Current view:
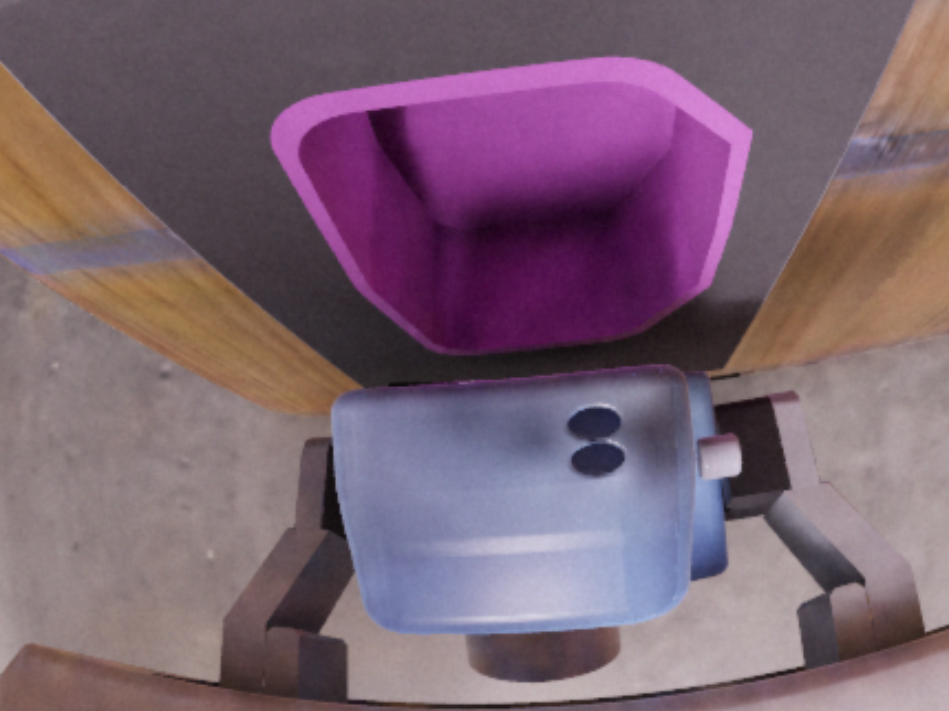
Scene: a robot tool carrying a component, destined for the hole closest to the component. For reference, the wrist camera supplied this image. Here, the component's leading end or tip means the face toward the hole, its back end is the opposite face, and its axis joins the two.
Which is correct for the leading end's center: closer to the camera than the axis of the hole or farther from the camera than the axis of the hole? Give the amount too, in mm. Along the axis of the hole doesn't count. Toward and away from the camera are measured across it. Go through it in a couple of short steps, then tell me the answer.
Leading end at (544, 380), hole at (535, 262)
Gap along the axis ≈ 15.1 mm
Pushed straight in, it lands at (537, 299)
Its miss has a component of 36.7 px farther from the camera
Scale that way ≈ 2.3 px/mm
Offset = 36.7 / 2.3 = 16.0 mm
Answer: farther, 16.0 mm

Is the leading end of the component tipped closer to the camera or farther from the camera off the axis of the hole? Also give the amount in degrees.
closer, 13°

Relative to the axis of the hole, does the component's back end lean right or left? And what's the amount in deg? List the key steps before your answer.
Leading end at (544, 380)
50 mm back along its center line: (570, 657)
If it were straight, that would be at (569, 674)
The difference has a component of 2.7 px right
At about 6.15 px/mm, that's 2.7 / 6.15 = 0.4 mm
Its back end leans asin(0.4 / 50) = 0° that way
Answer: 0°
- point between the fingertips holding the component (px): (549, 428)
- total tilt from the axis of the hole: 13°
